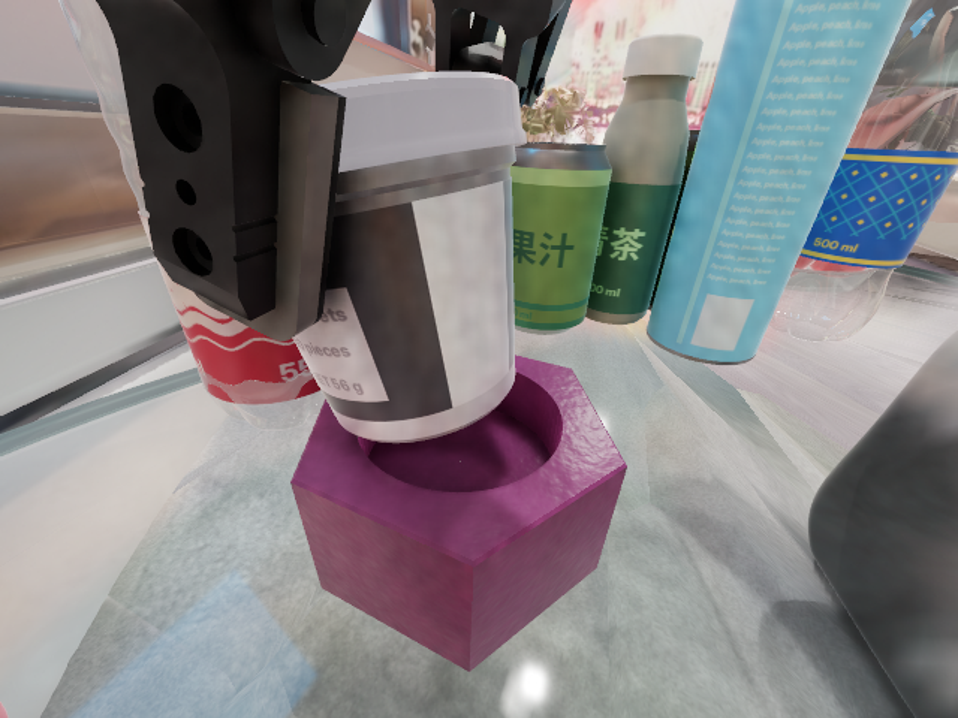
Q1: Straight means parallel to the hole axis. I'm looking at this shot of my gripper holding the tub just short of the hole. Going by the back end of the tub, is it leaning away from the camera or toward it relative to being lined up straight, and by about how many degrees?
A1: Away from the camera, 4.5°
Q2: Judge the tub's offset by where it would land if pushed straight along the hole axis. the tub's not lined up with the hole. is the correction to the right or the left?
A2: to the right
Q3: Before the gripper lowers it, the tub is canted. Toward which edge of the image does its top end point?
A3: Left
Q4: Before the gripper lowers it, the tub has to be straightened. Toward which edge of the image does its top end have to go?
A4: Right
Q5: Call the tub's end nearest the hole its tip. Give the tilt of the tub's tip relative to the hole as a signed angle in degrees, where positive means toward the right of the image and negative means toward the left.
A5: +10.8°
